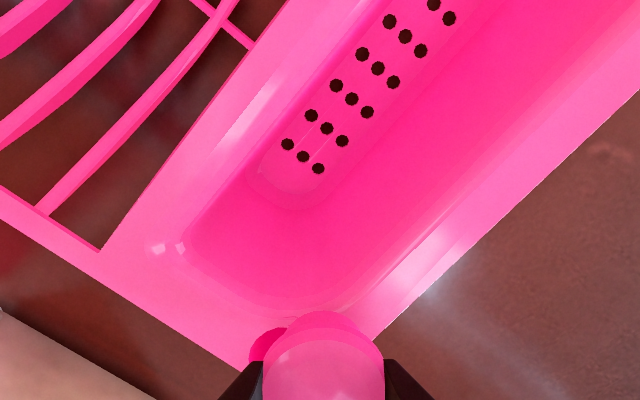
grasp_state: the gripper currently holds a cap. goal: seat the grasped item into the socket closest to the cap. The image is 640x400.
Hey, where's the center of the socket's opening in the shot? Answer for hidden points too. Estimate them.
[291, 360]

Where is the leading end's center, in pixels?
[323, 349]

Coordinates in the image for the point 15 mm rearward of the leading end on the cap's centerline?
[323, 383]

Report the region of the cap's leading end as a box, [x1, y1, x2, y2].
[280, 310, 365, 387]

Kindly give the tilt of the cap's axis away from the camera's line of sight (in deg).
29.1°

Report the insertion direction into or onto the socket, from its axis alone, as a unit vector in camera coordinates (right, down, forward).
[0.00, -0.36, 0.93]

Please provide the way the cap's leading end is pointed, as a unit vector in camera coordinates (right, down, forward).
[0.00, -0.20, 0.98]

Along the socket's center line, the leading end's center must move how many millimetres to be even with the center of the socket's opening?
6 mm

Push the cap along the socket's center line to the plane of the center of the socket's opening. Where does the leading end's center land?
[322, 334]

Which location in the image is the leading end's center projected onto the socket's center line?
[290, 376]

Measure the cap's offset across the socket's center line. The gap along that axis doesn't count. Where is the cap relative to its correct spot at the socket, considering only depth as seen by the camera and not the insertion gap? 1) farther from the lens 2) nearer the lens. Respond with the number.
2

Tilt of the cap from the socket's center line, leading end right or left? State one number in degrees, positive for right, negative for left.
0.4

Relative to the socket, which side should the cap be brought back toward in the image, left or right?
Left

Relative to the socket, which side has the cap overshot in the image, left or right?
Right

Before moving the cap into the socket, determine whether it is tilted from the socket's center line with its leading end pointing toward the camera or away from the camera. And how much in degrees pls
Away, 9.5°

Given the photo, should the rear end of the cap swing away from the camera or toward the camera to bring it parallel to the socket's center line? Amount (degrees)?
Away, 9.5°
